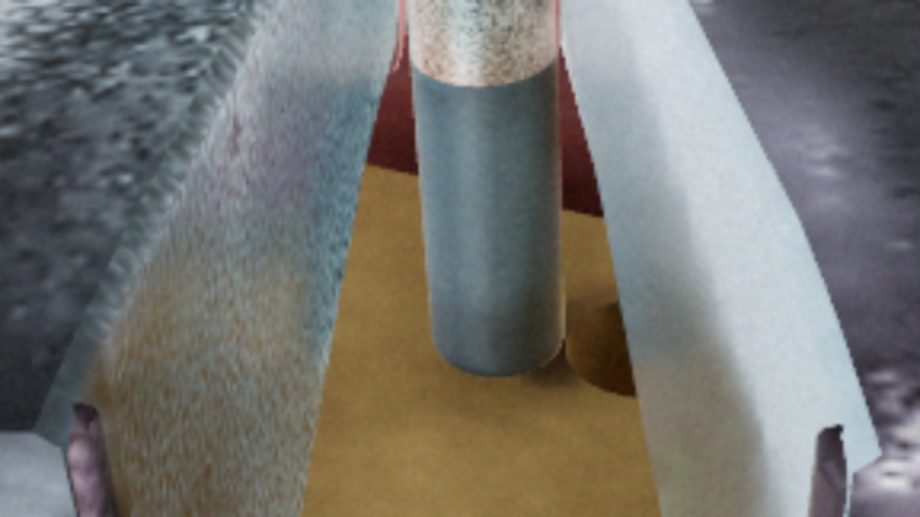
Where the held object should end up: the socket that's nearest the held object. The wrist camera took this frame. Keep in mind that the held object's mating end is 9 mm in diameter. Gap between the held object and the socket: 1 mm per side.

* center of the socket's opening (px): (649, 346)
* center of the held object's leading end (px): (498, 343)
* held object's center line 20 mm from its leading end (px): (485, 81)
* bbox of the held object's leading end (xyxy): [432, 304, 564, 384]
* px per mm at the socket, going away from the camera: 9.2
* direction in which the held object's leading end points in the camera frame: [0.09, 0.88, 0.47]
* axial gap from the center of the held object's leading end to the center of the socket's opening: 2.2 mm
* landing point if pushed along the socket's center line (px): (500, 370)

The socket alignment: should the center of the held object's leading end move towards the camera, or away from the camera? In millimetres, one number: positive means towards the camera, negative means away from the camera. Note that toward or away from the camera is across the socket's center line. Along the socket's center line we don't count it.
-1.9

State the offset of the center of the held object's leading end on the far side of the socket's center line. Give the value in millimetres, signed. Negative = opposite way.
-1.9
